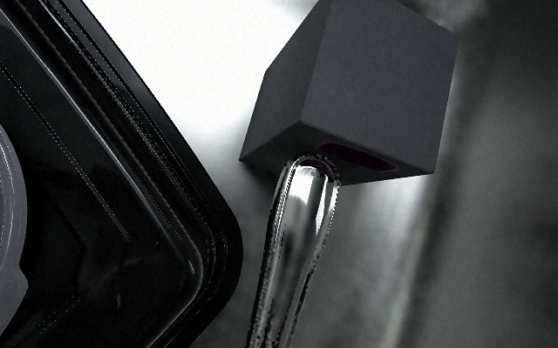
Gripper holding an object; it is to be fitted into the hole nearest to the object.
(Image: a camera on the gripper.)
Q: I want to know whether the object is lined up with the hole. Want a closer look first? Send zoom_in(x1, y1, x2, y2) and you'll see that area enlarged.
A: zoom_in(190, 78, 460, 348)
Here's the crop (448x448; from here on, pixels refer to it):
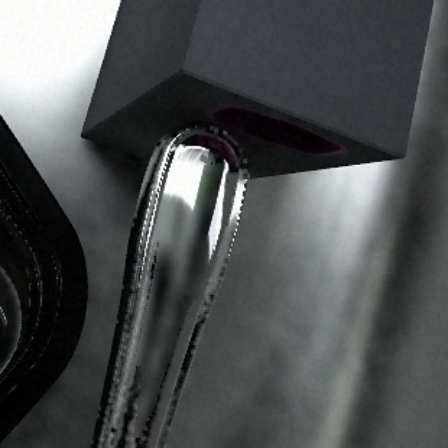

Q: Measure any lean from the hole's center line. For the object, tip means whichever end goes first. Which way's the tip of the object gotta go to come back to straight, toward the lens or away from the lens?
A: Toward

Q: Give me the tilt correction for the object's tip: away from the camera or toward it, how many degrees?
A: Toward the camera, 3.7°
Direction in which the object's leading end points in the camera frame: [0.27, -0.93, 0.25]
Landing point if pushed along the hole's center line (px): [212, 124]
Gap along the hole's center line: 0 mm
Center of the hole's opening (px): [276, 132]

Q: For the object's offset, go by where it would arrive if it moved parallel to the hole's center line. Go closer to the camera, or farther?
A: Closer.

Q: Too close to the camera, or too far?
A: Too far.
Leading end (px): [211, 126]
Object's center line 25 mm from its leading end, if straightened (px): [180, 248]
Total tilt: 3.7 degrees
